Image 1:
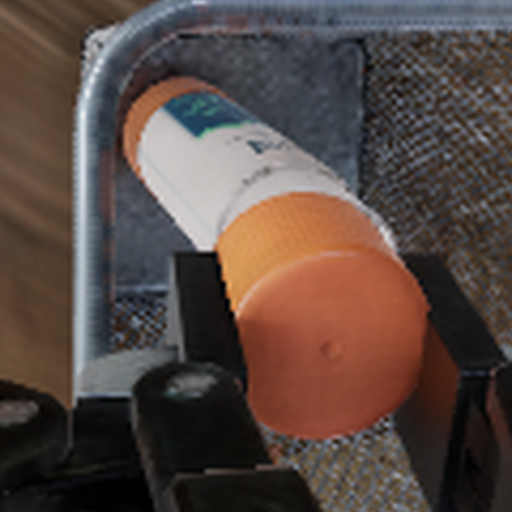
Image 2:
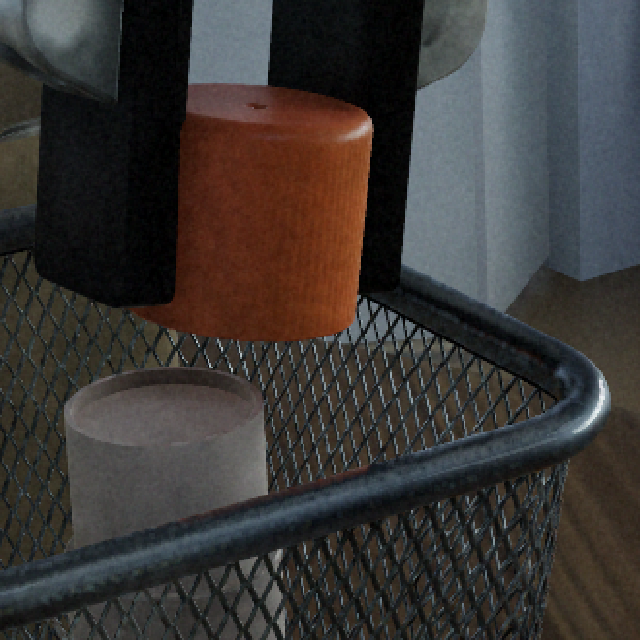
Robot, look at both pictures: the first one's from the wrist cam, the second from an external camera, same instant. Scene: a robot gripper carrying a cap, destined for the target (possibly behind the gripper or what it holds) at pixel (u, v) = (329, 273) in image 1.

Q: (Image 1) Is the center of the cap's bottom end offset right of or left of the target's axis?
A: left

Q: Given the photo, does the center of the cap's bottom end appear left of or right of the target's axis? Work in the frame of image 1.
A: left

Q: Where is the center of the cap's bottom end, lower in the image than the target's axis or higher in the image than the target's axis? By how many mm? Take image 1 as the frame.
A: higher, 3.1 mm

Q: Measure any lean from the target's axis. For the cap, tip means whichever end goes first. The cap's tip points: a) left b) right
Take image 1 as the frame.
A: b

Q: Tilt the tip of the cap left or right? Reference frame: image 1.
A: Left
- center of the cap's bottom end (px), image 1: (297, 282)
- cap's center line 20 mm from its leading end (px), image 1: (324, 335)
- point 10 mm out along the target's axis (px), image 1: (352, 294)
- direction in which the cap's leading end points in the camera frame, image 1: [-0.01, -0.14, 0.99]
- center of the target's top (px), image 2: (163, 404)
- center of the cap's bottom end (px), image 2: (238, 307)
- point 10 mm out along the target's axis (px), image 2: (158, 327)
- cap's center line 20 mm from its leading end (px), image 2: (253, 142)
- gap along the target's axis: 11.1 mm
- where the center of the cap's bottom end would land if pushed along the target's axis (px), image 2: (241, 393)
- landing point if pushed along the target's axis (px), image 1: (274, 259)

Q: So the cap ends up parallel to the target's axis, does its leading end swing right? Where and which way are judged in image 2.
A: yes

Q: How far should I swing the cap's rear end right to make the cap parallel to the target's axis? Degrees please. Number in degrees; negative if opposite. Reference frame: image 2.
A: -8
